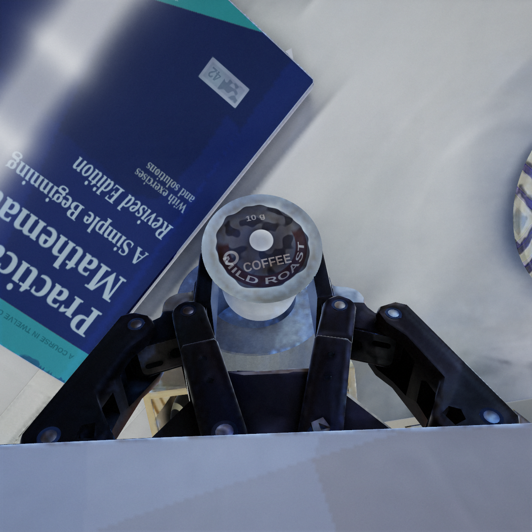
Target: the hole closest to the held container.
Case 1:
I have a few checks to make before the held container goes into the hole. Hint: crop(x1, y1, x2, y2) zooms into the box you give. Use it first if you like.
crop(130, 150, 380, 400)
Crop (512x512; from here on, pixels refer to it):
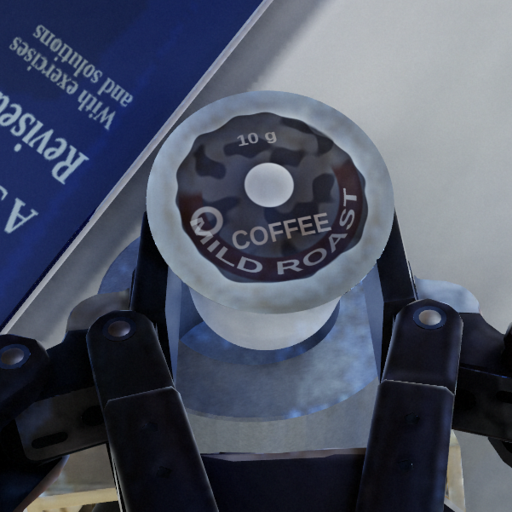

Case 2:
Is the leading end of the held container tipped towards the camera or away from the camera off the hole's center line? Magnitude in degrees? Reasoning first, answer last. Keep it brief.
If it were straight, the held container would be seen about 47° from end-on
It's seen about 22° from end-on
Its back end leans 47 - 22 = 25° towards the camera, so its leading end points away from the camera
So: away, 25°

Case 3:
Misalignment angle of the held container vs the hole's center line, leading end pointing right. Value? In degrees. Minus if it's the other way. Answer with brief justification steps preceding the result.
Leading end at (265, 278)
30 mm back along its center line: (268, 228)
If it were straight, that would be at (266, 181)
The difference has a component of 2.1 px right
At about 4.5 px/mm, that's 2.1 / 4.5 = 0.5 mm
Its back end leans asin(0.5 / 30) = 1° that way, so its leading end points left
So: -1

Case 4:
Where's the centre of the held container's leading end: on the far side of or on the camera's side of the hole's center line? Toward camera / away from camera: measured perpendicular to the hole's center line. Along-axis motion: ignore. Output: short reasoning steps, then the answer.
Leading end at (265, 278), hole at (251, 297)
Gap along the axis ≈ 14.1 mm
Pushed straight in, it lands at (264, 319)
Its miss has a component of 21.3 px towards the camera
Scale that way ≈ 2.72 px/mm
Offset = 21.3 / 2.72 = 7.8 mm
So: camera's side

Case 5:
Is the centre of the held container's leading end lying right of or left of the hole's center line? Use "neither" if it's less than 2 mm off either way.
right

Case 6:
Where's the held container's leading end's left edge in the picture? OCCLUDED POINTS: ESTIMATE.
(189, 277)

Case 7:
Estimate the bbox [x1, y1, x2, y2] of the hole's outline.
[161, 239, 339, 364]

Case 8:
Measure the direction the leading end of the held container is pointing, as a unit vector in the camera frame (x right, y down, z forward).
[-0.04, 0.41, 0.91]

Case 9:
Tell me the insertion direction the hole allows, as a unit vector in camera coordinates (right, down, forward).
[-0.02, 0.76, 0.65]
